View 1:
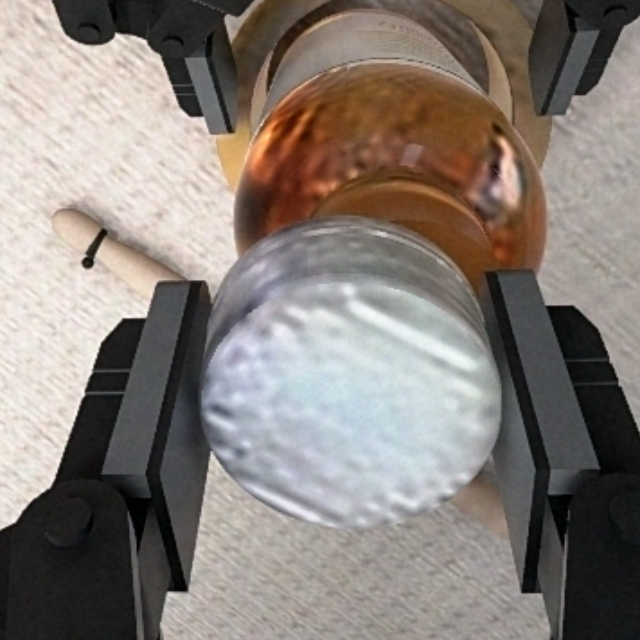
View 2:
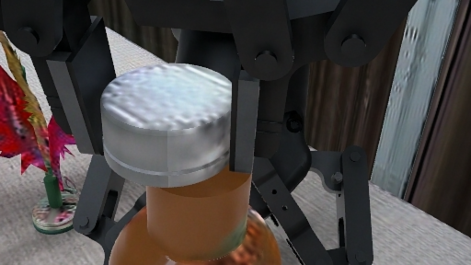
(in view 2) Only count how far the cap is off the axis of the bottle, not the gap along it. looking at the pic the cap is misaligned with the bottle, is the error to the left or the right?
to the left
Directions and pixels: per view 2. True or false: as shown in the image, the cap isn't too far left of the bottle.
False
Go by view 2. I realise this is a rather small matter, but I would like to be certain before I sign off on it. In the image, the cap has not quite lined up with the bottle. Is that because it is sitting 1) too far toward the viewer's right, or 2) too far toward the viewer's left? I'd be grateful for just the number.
2
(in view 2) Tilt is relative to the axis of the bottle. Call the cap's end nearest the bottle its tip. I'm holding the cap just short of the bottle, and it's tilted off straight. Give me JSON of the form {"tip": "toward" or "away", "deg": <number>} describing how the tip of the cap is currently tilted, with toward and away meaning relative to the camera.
{"tip": "away", "deg": 4}
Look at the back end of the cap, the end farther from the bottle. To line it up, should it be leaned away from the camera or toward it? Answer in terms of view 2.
Away
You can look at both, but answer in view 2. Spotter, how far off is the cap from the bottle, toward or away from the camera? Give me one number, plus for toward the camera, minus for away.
-3 mm
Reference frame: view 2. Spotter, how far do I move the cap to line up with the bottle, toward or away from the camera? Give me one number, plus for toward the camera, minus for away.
+3 mm
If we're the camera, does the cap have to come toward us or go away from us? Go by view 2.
toward us
